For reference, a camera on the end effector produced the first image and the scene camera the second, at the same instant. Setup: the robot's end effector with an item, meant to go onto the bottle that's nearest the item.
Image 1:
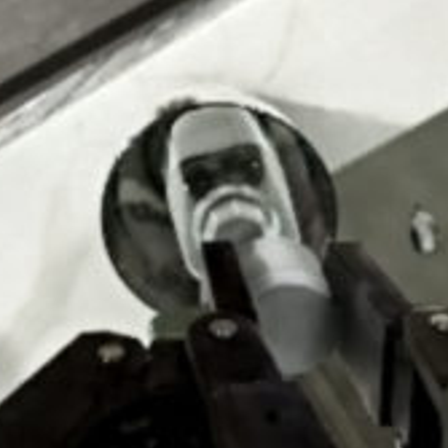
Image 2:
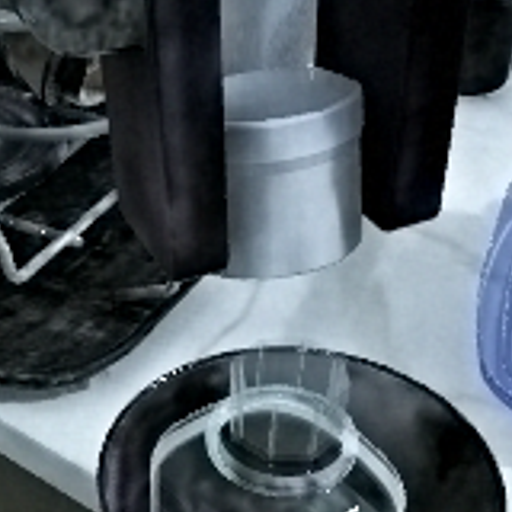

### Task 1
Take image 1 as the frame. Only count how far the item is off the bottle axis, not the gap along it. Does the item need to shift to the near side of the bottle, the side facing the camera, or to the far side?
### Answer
near

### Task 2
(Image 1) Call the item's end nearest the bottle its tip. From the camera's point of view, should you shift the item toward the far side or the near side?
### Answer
The near side

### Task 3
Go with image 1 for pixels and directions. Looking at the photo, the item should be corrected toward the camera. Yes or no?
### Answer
Yes

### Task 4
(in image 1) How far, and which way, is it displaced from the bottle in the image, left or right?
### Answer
4.9 mm right

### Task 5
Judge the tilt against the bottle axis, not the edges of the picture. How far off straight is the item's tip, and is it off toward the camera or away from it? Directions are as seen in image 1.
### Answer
13°, toward the camera

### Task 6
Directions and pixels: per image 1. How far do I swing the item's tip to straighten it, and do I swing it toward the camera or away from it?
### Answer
13°, away from the camera
